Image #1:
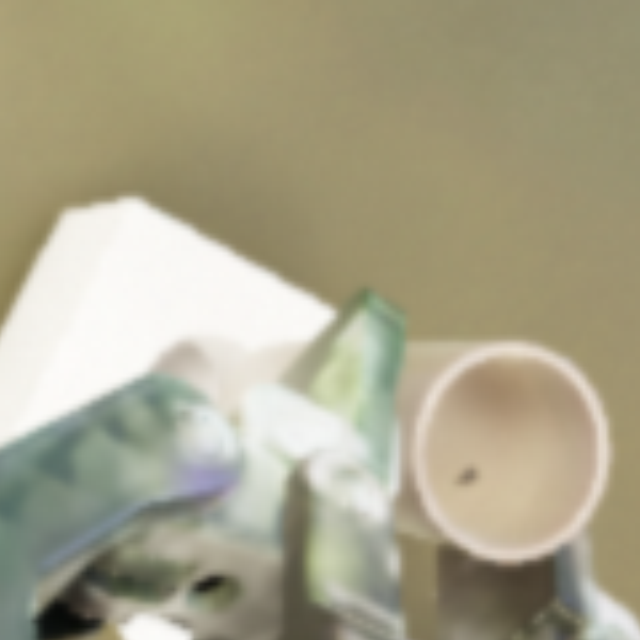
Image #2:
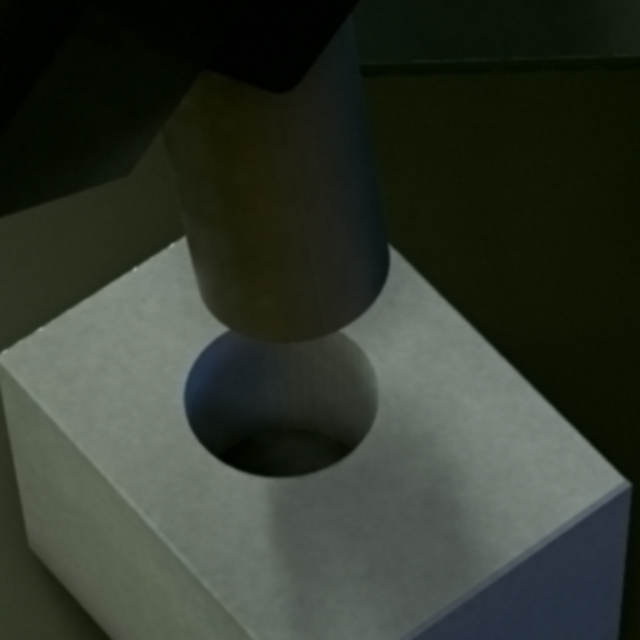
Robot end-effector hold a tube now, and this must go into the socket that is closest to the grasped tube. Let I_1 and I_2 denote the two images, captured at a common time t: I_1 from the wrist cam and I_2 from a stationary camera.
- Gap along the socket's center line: 30.4 mm
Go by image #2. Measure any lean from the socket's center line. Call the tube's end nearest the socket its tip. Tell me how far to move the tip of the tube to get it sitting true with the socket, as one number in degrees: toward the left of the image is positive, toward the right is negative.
5°
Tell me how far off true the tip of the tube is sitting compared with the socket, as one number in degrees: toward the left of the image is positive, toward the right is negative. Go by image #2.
-5°
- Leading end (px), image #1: [286, 415]
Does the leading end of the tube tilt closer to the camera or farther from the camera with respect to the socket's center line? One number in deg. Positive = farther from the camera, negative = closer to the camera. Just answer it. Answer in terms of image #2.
-4
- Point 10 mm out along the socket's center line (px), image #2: [279, 352]
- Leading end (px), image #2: [293, 267]
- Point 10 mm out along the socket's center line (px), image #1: [226, 407]
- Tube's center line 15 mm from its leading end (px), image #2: [277, 188]
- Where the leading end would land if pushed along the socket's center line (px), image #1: [221, 405]
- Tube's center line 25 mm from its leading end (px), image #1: [334, 423]
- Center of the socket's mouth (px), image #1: [206, 404]
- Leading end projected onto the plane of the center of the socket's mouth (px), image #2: [300, 404]
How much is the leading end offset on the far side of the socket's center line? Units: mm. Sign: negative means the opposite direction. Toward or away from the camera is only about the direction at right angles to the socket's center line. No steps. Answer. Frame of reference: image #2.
-1.5
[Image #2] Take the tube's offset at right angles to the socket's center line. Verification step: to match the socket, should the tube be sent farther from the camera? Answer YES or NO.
YES
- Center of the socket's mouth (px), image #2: [281, 395]
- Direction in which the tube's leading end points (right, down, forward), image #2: [0.09, 0.58, 0.81]
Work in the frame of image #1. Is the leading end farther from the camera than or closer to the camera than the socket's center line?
Farther
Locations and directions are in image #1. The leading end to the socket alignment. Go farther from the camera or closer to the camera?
Closer
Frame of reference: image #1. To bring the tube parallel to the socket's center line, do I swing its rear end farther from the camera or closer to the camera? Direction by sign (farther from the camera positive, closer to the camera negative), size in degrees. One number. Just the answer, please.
7
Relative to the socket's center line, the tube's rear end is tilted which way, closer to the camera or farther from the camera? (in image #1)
Closer
